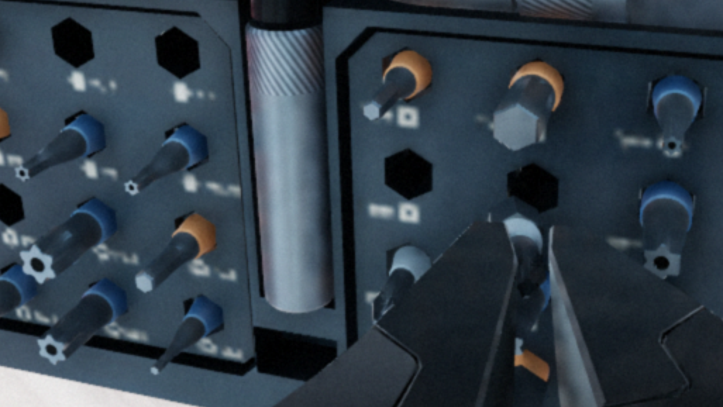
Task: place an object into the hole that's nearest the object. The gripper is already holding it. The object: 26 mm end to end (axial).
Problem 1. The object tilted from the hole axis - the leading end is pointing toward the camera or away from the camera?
away

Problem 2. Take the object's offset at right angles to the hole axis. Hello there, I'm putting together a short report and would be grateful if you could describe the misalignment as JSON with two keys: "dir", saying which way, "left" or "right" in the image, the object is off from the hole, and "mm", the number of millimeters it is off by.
{"dir": "left", "mm": 1}

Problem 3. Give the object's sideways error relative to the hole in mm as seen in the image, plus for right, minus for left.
-1 mm

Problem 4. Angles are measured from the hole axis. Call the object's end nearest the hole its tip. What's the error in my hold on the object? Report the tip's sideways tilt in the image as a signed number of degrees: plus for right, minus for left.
-9.4°

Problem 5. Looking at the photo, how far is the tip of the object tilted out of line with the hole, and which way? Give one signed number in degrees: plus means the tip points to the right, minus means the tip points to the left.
-9.4°

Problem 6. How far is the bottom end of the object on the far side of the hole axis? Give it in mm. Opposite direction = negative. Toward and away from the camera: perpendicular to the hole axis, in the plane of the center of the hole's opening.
3

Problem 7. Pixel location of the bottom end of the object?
(512,221)

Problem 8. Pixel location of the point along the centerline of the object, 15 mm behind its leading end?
(520,255)

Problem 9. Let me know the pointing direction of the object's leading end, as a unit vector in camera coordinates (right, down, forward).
[0.01, -0.11, 0.99]

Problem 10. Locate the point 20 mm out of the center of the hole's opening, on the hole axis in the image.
(502,263)

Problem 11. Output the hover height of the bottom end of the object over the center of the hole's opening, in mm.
5

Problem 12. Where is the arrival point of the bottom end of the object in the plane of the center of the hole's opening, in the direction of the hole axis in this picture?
(520,202)

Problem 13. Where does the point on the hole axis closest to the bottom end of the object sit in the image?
(525,207)

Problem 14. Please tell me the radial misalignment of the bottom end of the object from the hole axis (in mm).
3
